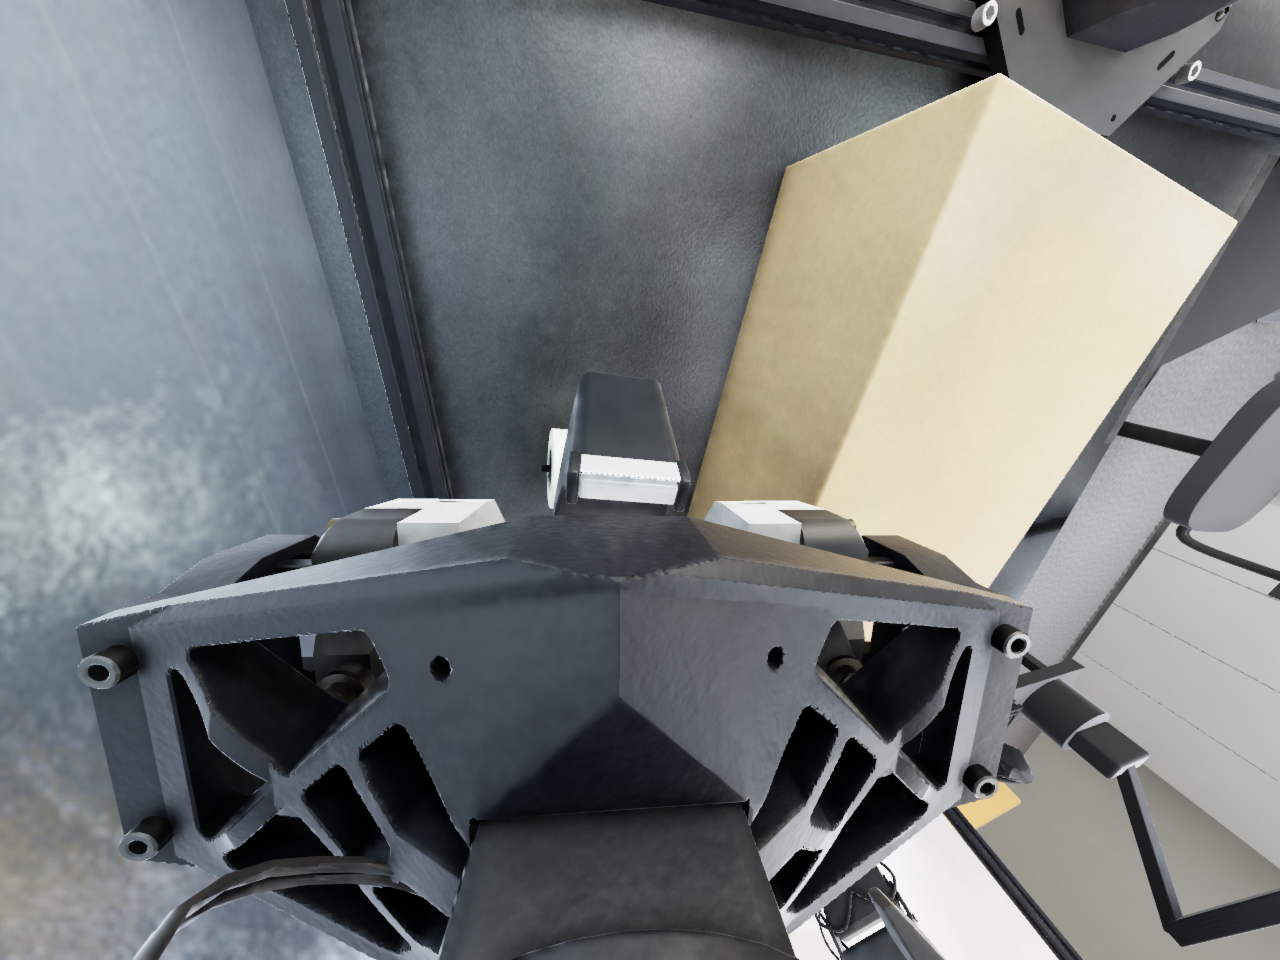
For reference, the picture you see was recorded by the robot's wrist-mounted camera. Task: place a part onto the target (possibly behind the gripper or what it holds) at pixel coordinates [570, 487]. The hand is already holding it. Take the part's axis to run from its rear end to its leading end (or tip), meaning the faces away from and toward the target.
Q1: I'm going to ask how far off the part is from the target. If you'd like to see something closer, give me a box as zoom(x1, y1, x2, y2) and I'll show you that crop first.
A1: zoom(420, 320, 810, 710)
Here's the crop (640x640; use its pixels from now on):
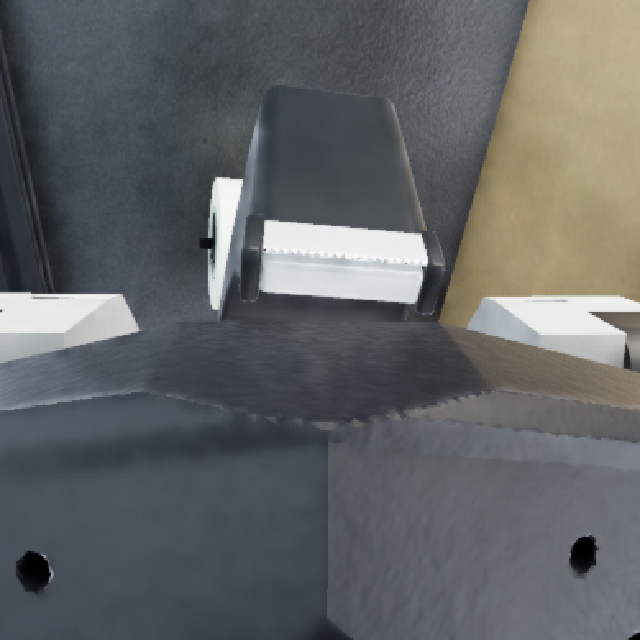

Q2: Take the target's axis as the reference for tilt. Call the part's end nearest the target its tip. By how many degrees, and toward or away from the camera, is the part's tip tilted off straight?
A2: 8 degrees, toward the camera.

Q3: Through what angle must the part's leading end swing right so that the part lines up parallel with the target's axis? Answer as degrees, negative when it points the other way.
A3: -12

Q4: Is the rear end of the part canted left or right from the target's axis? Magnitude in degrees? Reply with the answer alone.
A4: Left, 12°

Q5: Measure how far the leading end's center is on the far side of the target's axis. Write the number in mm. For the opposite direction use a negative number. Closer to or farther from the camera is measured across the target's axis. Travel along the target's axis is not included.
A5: 3.0
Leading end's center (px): (299, 326)
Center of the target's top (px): (246, 274)
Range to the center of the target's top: 23.1 cm
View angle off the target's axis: 27°
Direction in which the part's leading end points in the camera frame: [-0.08, -0.60, 0.80]
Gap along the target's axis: 38.1 mm
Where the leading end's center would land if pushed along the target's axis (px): (279, 271)
